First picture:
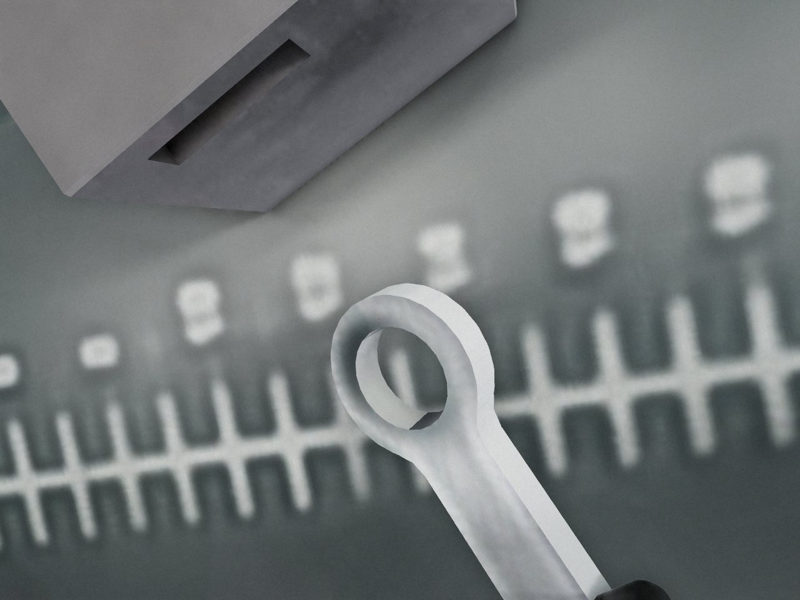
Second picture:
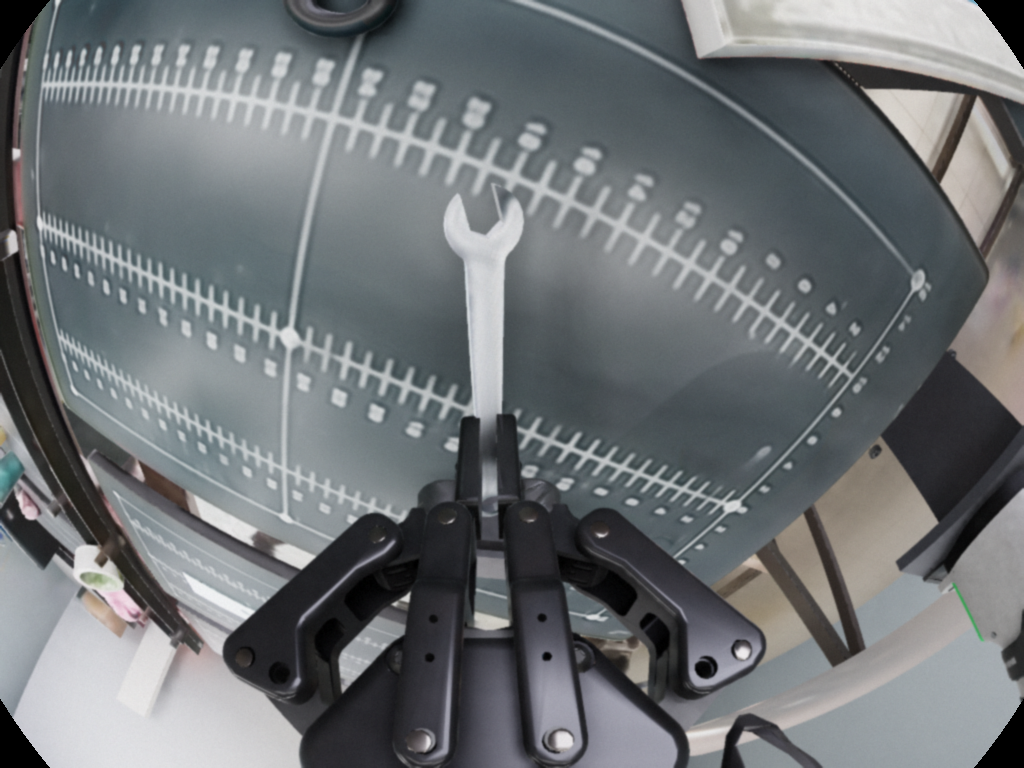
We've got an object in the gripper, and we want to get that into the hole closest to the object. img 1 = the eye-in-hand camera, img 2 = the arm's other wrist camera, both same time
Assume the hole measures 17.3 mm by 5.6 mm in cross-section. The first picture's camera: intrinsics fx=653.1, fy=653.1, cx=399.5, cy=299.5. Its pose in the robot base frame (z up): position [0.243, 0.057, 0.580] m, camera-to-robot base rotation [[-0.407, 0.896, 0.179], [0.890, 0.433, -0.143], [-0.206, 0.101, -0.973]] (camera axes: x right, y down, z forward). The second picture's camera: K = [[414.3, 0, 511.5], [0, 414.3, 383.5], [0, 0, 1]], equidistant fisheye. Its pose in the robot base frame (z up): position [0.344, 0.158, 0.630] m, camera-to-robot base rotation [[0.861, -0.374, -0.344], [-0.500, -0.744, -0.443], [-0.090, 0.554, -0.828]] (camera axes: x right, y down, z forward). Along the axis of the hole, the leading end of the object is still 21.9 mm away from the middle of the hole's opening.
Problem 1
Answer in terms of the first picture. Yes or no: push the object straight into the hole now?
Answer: No. Roll the object 21 degrees clockwise, as seen from its tail end. Shift the object 3 mm toward the viewer. Then slide it straight in.
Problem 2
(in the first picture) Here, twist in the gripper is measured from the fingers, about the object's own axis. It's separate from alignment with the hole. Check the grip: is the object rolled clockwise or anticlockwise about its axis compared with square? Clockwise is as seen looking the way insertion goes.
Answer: Anticlockwise
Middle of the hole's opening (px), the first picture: (229, 106)
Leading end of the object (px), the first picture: (364, 299)
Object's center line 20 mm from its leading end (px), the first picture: (479, 474)
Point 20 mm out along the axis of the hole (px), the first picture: (350, 282)
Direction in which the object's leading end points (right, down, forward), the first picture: [-0.55, -0.83, 0.05]
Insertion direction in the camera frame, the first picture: [-0.57, -0.82, 0.03]
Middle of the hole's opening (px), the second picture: (490, 545)
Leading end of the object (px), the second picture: (490, 512)
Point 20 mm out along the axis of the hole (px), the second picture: (489, 520)
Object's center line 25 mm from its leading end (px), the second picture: (489, 474)
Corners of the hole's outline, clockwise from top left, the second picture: (473, 539), (509, 542), (508, 551), (471, 548)
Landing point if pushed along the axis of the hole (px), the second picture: (492, 541)
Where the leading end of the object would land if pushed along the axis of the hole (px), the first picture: (238, 115)
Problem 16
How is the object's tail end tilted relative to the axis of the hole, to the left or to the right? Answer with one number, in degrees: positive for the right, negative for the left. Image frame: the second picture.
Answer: +1
